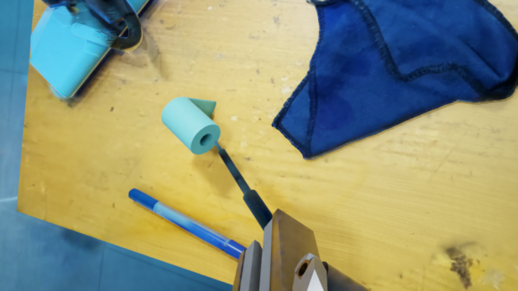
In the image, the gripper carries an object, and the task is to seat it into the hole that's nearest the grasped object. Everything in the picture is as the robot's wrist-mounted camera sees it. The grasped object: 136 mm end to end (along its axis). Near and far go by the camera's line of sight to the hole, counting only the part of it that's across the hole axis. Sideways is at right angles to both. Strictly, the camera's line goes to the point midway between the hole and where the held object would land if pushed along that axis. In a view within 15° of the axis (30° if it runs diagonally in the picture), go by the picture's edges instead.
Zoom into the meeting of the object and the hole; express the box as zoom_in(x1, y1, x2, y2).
zoom_in(180, 100, 280, 200)
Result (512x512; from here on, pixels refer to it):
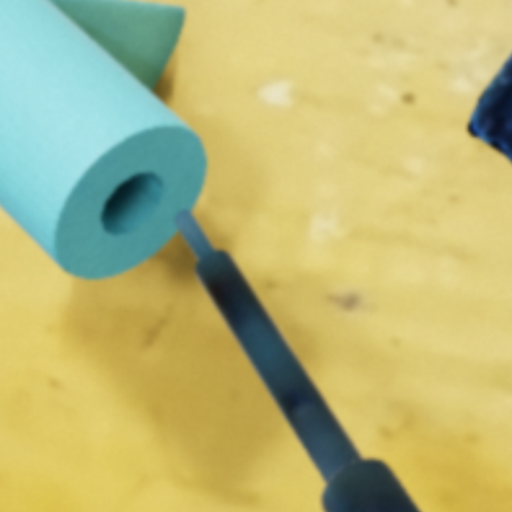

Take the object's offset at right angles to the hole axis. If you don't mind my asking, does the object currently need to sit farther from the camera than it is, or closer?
farther

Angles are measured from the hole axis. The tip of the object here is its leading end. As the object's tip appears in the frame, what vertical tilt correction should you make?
Tip tilted down

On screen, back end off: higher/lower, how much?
Lower, 10°

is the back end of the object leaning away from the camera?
no
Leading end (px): (182,217)
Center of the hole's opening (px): (132,203)
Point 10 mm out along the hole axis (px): (182,250)
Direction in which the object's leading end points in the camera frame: [-0.47, -0.61, 0.64]
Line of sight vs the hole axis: 55 degrees
